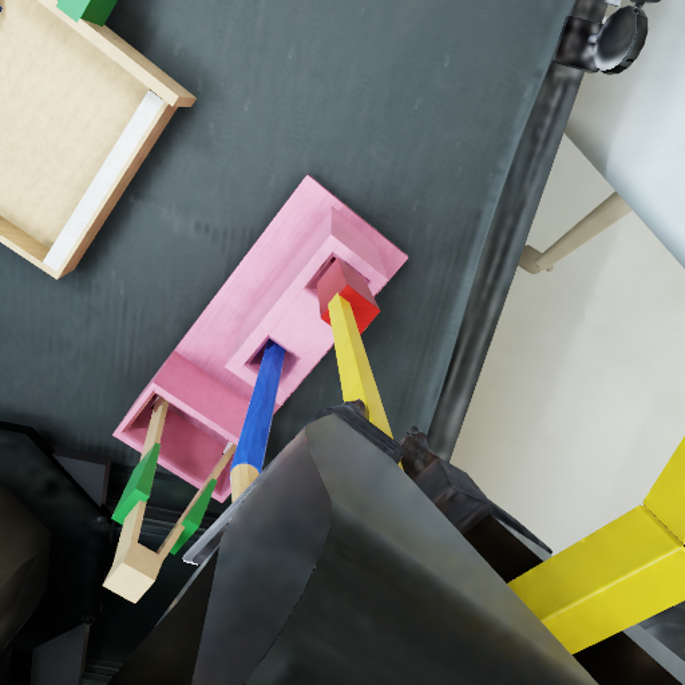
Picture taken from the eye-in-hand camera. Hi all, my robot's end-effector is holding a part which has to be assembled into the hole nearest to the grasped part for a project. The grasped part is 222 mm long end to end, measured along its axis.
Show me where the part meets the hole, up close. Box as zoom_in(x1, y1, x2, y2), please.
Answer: zoom_in(230, 200, 400, 370)
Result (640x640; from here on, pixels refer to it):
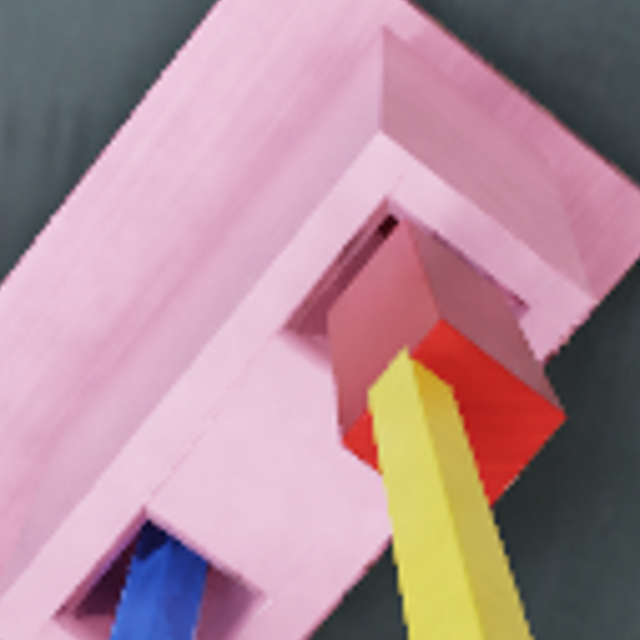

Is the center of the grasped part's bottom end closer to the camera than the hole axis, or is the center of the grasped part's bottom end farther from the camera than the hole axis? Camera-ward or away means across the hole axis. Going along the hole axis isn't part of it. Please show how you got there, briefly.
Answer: Leading end at [414, 304], hole at [401, 321]
Gap along the axis ≈ 12.9 mm
Pushed straight in, it lands at [413, 276]
Its miss has a component of 44.2 px closer to the camera
Scale that way ≈ 7.81 px/mm
Offset = 44.2 / 7.81 = 5.7 mm
Answer: Closer

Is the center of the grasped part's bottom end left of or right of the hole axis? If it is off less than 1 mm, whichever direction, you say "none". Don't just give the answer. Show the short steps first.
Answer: Leading end at [414, 304], hole at [401, 321]
Gap along the axis ≈ 12.9 mm
Pushed straight in, it lands at [413, 276]
Its miss has a component of 13.3 px right
Scale that way ≈ 8.12 px/mm
Offset = 13.3 / 8.12 = 1.6 mm
Answer: Right

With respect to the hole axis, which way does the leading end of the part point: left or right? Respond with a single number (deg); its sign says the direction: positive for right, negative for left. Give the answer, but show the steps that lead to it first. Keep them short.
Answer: Leading end at [414, 304]
50 mm back along its center line: [445, 404]
If it were straight, that would be at [419, 443]
The difference has a component of 26.4 px right
At about 10.43 px/mm, that's 26.4 / 10.43 = 2.5 mm
Its back end leans asin(2.5 / 50) = 3° that way, so its leading end points left
Answer: -3

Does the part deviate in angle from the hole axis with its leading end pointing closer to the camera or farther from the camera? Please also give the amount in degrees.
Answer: 4° farther
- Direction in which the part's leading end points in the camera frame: [-0.06, -0.29, 0.95]
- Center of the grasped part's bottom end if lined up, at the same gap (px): [402, 350]
